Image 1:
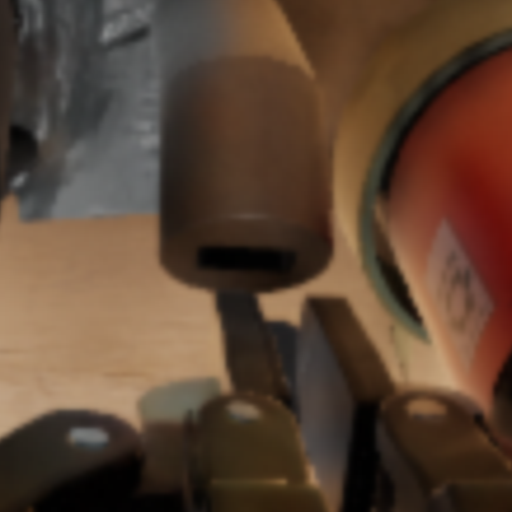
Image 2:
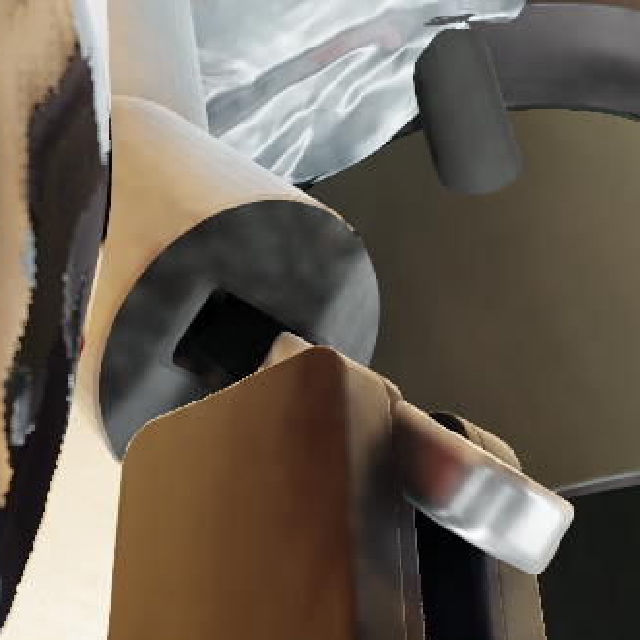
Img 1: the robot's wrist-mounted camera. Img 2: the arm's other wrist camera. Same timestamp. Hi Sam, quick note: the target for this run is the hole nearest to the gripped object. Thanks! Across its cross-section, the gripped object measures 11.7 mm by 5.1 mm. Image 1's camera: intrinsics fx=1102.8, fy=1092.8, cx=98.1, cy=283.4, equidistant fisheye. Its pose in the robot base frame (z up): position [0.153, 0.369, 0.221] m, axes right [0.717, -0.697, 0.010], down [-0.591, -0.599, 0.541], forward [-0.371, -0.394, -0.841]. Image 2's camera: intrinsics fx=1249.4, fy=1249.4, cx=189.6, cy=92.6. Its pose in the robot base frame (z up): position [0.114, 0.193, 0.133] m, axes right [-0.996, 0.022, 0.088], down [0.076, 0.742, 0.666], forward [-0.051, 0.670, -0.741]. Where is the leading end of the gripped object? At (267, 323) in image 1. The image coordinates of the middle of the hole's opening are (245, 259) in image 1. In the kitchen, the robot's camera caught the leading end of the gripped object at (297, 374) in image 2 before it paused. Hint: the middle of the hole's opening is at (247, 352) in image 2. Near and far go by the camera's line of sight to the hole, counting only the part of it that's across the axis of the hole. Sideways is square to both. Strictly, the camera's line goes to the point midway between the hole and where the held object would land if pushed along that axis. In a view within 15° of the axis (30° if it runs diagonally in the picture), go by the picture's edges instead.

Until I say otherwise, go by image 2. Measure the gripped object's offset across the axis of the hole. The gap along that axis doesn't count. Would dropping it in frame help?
Yes

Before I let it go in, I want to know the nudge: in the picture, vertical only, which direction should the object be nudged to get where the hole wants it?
Down

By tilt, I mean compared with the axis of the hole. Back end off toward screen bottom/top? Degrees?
Toward screen top, 5°

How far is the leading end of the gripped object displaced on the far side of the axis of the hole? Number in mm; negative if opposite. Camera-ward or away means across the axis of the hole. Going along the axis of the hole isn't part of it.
-4.0

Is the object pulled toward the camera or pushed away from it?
pulled

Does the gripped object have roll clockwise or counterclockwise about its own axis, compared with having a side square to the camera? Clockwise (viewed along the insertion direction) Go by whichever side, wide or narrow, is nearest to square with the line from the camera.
counterclockwise

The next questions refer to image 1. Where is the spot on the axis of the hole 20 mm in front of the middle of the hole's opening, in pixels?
(247, 372)

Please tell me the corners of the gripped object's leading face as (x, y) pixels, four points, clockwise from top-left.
(240, 317), (300, 318), (293, 328), (235, 327)

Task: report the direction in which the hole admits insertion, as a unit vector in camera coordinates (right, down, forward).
[0.04, -0.91, 0.42]

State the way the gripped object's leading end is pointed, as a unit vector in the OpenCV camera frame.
[0.02, -0.94, 0.34]

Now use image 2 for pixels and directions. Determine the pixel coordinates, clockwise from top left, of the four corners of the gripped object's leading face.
(271, 321), (352, 369), (321, 424), (238, 379)

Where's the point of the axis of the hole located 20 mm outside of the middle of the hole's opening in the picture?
(384, 472)

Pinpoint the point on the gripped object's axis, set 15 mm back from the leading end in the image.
(421, 456)

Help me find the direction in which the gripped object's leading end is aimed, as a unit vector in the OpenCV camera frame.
[-0.50, -0.19, 0.85]

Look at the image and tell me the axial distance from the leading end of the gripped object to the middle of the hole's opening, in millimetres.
10.5

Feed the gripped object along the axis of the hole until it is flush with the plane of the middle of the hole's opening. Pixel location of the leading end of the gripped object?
(230, 318)

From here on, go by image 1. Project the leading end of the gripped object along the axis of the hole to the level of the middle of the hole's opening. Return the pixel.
(266, 265)
